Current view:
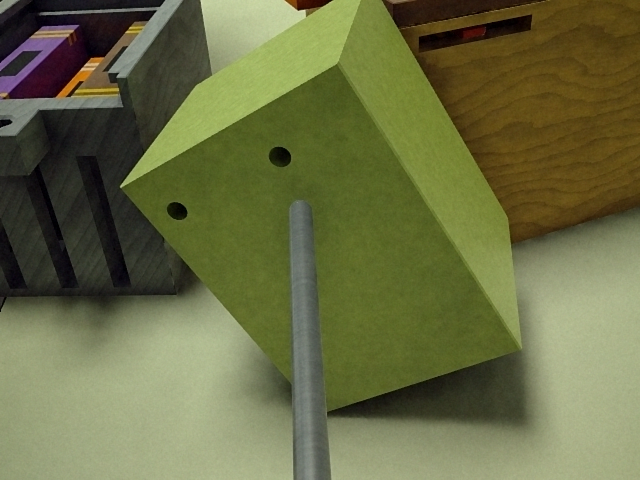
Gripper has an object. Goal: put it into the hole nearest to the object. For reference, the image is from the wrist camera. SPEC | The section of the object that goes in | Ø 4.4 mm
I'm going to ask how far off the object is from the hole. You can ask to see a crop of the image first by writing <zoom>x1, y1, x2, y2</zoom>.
<zoom>200, 100, 390, 290</zoom>
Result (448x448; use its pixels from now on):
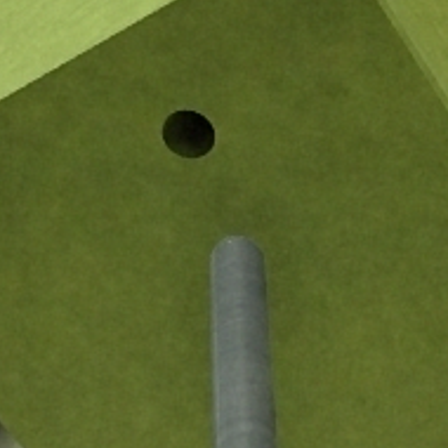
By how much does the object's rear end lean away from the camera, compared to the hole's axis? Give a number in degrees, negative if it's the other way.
-7
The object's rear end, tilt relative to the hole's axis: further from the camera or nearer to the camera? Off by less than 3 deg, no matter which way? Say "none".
nearer
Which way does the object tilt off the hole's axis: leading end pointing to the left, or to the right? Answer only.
left
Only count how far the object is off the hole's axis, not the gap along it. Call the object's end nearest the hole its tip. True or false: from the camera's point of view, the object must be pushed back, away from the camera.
True
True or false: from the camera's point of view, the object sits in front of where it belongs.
True
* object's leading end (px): [236, 249]
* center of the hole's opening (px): [188, 134]
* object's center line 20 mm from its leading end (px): [242, 386]
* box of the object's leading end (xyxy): [211, 227, 262, 271]
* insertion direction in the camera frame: [0.16, -0.57, 0.80]
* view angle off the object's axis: 29 deg
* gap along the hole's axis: 19.4 mm
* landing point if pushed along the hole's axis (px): [274, 135]
